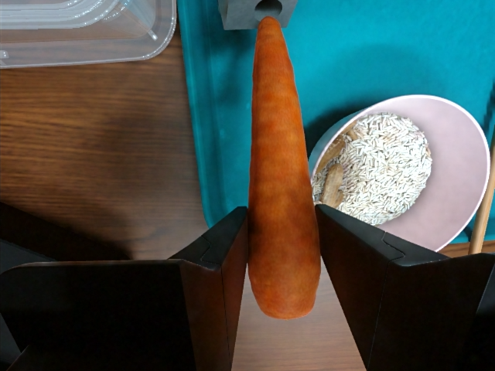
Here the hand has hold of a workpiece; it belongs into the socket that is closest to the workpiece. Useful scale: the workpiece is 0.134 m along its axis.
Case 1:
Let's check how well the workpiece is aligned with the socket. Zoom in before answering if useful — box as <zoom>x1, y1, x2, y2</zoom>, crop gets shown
<zoom>190, 0, 340, 150</zoom>
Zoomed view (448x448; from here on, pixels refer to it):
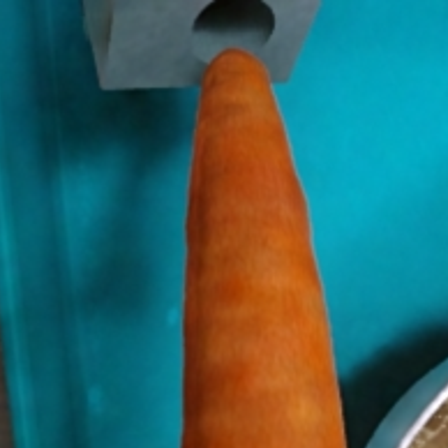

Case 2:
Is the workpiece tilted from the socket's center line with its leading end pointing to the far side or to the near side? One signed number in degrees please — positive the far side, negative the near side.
2

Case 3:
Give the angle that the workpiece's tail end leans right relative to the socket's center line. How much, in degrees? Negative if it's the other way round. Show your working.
Leading end at [233, 55]
50 mm back along its center line: [251, 354]
If it were straight, that would be at [303, 348]
The difference has a component of 51.7 px left
At about 6.89 px/mm, that's 51.7 / 6.89 = 7.5 mm
Its tail end leans asin(7.5 / 50) = 9° that way, so its leading end points right
Answer: -9

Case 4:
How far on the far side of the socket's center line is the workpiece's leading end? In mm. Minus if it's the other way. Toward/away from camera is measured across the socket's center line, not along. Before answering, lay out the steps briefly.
Leading end at [233, 55], socket at [232, 30]
Gap along the axis ≈ 2.1 mm
Pushed straight in, it lands at [230, 43]
Its miss has a component of 11.5 px to the far side
Scale that way ≈ 4.87 px/mm
Offset = 11.5 / 4.87 = 2.4 mm
Answer: 2.4
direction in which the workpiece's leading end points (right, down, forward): [-0.04, -0.99, 0.16]
